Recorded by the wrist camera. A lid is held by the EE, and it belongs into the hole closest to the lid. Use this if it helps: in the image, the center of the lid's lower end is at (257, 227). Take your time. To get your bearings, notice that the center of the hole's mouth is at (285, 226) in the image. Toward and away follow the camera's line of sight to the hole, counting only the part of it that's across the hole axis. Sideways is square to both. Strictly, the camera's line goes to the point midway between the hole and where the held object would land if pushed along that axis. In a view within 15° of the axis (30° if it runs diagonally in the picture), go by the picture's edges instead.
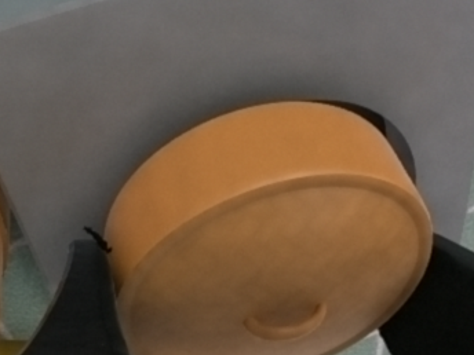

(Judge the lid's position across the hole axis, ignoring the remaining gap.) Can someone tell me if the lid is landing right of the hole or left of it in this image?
It's landing left of it.
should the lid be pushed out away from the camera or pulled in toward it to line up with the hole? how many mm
pushed out away from the camera, 8.7 mm
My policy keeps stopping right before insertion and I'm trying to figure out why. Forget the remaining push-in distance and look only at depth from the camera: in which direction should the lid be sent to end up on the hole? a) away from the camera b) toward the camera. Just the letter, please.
a
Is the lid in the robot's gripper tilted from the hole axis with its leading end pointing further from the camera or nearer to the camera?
nearer
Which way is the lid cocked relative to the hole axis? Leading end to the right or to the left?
right
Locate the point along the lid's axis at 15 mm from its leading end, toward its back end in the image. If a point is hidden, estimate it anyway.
(276, 287)
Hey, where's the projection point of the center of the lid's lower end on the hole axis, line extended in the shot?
(292, 242)
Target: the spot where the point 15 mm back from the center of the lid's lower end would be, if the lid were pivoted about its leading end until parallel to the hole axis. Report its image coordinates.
(277, 283)
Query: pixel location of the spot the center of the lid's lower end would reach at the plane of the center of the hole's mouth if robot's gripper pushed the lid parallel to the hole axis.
(250, 210)
